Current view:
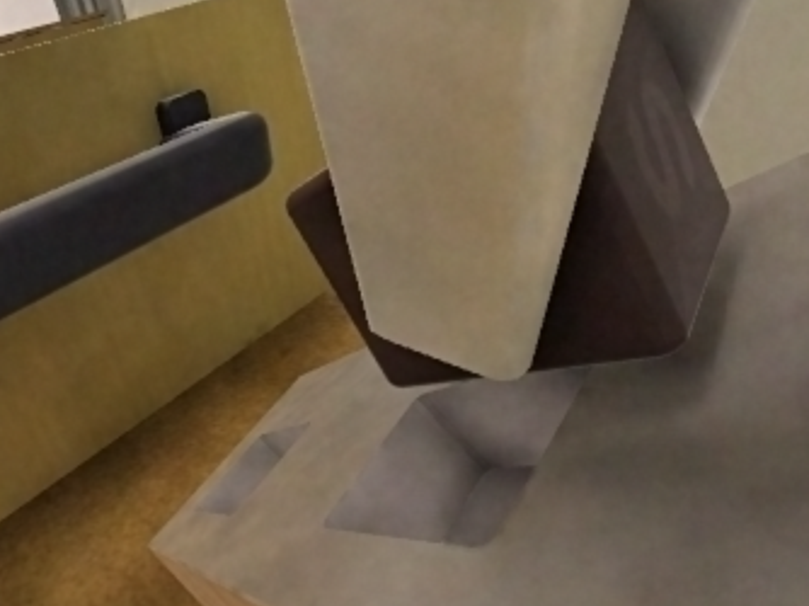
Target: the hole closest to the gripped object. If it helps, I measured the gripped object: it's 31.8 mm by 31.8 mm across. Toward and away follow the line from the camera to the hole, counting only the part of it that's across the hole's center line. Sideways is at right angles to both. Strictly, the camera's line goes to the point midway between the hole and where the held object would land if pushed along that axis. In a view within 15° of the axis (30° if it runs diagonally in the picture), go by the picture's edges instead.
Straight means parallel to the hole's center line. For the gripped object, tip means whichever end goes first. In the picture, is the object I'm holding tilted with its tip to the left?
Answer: Yes

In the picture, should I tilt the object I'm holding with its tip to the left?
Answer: No

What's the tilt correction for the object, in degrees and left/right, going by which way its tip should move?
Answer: 11.7° right

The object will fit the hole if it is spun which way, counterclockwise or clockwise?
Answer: clockwise

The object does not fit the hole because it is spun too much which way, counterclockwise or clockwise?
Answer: counterclockwise

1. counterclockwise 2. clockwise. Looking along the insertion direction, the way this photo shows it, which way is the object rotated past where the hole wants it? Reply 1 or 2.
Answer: 1

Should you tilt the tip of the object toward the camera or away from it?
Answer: toward

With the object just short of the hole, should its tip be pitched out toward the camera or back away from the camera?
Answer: Out toward the camera

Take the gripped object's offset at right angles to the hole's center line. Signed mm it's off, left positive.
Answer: -21 mm

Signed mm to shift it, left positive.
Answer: 21 mm

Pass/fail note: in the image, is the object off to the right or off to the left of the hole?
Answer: Off to the right
